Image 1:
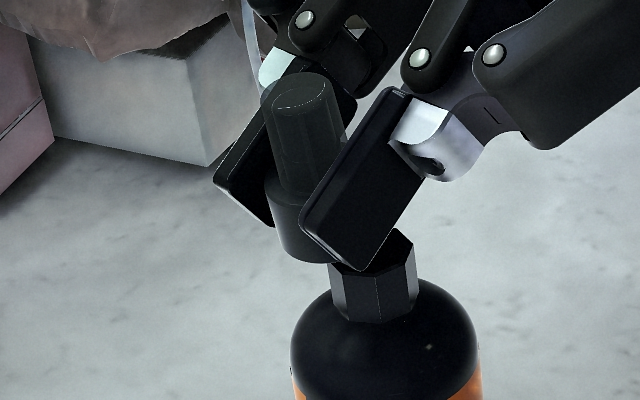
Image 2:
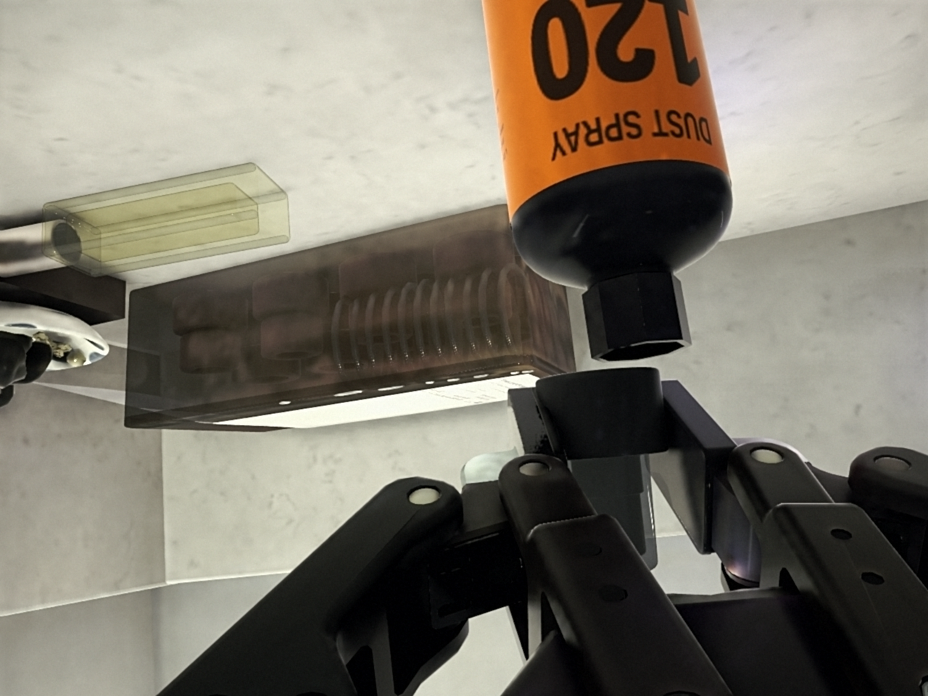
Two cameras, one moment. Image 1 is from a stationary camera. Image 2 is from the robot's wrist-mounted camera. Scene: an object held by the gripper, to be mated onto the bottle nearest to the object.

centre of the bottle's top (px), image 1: (369,250)
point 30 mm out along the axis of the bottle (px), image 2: (664,497)
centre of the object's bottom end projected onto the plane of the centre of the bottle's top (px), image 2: (593,359)
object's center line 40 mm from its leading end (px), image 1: (295,91)
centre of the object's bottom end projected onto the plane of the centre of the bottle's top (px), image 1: (334,241)
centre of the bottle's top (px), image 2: (640,351)
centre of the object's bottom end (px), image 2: (596,374)
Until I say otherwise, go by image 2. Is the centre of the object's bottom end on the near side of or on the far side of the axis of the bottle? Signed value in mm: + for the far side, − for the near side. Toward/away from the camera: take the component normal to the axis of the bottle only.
0.3
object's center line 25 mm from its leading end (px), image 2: (609,494)
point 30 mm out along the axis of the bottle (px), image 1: (354,144)
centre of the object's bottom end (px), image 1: (332,230)
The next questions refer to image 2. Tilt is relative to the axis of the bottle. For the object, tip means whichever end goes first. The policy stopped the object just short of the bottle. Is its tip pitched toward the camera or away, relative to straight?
Its tip is pitched toward the camera.
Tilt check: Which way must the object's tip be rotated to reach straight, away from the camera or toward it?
The tip must be rotated 4° away from the camera.
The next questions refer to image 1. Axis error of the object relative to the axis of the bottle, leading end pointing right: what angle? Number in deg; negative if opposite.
5
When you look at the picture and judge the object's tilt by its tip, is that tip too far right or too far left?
The tip is too far right.
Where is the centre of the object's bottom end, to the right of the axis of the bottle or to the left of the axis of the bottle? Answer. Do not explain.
left
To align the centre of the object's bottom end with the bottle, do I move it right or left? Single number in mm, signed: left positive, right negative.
-7.9
